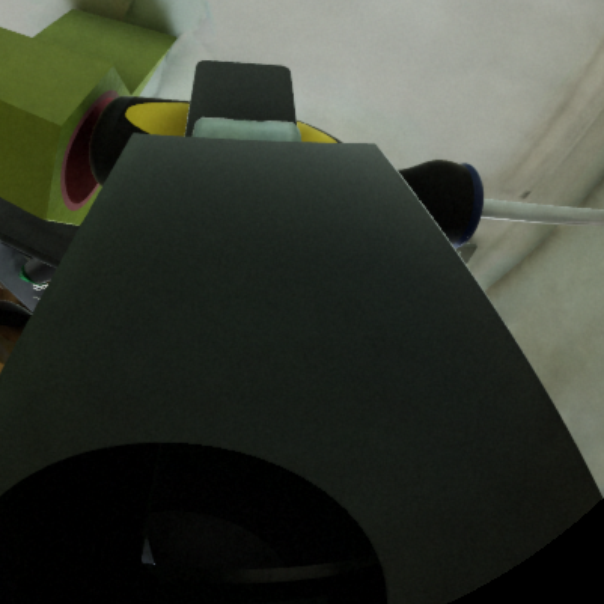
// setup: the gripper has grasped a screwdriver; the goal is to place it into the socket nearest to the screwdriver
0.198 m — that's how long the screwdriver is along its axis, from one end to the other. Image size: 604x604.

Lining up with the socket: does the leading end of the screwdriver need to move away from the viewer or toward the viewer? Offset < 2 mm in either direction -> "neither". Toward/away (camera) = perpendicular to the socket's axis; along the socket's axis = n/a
away
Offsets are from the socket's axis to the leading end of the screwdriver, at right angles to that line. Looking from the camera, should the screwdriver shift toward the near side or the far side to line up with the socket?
Far side
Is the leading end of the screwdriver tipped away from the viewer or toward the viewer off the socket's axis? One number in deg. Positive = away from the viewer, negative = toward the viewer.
0
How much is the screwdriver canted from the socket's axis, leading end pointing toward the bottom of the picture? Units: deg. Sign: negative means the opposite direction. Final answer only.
+6
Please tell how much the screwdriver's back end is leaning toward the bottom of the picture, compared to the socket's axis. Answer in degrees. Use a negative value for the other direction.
-6
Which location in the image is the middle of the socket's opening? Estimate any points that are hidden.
(94, 151)
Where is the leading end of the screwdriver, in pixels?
(99, 138)
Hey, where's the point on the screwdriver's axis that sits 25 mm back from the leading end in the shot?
(195, 161)
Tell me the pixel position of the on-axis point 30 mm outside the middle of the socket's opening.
(201, 191)
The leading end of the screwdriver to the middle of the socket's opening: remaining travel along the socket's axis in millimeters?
2 mm
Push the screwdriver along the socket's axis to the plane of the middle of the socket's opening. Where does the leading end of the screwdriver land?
(94, 135)
